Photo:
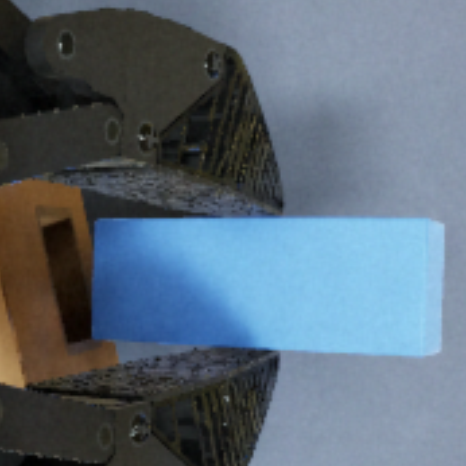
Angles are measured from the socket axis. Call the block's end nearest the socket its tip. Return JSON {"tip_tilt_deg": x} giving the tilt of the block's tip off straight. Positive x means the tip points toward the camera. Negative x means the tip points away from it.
{"tip_tilt_deg": -12}

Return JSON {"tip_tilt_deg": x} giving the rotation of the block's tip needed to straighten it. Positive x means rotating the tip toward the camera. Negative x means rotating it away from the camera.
{"tip_tilt_deg": 12}

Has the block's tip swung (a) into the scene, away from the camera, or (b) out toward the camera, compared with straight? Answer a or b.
a

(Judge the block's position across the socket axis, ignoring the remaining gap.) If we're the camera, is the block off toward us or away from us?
away from us

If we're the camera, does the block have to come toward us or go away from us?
toward us

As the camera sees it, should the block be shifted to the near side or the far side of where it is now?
the near side

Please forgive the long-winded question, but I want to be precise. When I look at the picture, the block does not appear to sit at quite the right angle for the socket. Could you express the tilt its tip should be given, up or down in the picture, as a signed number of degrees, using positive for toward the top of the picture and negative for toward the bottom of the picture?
-13°

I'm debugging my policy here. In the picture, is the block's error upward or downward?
Downward

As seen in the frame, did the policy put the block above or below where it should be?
Below

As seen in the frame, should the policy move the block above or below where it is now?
Above

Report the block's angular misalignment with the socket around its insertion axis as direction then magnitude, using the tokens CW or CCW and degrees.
CW 5
